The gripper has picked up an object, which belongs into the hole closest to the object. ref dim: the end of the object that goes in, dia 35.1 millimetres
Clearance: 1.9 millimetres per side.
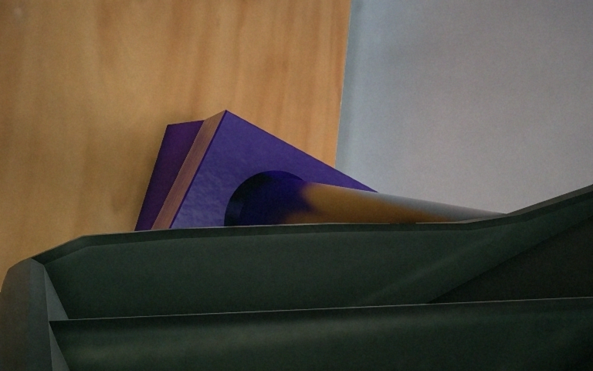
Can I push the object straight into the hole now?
No. Swing the object's back end 4.0 deg toward the top of the picture, pivoting on its leading end. Move the object 2.5 mm toward the viewer. Then slide it straight in.

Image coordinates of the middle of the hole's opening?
[275, 222]

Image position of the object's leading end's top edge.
[293, 178]

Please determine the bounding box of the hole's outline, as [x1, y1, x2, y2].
[224, 170, 323, 274]

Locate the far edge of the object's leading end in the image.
[326, 233]

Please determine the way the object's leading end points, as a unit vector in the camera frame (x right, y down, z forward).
[-0.33, -0.06, 0.94]

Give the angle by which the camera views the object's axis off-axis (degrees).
19.3 deg

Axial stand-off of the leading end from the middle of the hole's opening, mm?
2.7 mm

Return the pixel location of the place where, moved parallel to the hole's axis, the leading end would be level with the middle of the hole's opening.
[281, 225]
